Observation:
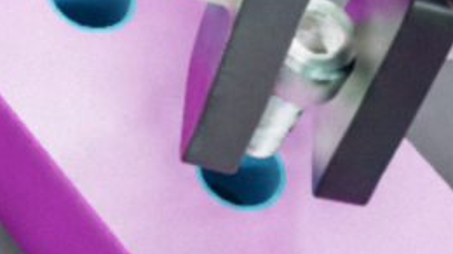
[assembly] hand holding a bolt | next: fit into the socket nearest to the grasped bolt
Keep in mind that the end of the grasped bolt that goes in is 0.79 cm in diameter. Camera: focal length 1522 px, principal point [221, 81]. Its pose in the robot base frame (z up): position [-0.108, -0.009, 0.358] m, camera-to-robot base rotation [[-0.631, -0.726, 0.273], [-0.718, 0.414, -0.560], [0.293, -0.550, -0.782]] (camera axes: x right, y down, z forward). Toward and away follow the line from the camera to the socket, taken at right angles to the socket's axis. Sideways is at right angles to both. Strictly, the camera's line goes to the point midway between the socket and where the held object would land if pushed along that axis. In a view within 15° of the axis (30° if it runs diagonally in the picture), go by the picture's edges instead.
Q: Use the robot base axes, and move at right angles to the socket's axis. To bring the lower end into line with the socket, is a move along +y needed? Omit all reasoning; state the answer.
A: Yes

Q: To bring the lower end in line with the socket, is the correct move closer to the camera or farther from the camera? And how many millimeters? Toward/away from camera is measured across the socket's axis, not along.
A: Closer, 2.6 mm

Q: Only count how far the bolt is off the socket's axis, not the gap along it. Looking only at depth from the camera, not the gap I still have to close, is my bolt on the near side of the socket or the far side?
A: It's on the far side.

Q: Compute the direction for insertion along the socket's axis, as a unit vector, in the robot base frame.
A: [0.00, 0.00, -1.00]

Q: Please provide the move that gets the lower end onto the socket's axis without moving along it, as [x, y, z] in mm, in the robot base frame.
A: [-1.8, 2.1, 0.0]
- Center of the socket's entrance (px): [240, 169]
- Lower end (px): [255, 132]
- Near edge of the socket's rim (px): [222, 199]
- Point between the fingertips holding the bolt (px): [269, 133]
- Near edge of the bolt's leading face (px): [243, 152]
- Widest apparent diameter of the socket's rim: 86 px
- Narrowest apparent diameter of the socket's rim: 69 px
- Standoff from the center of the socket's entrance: 5.5 mm
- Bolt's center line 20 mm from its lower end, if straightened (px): [305, 48]
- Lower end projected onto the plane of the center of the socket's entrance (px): [243, 152]
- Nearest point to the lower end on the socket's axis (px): [252, 148]
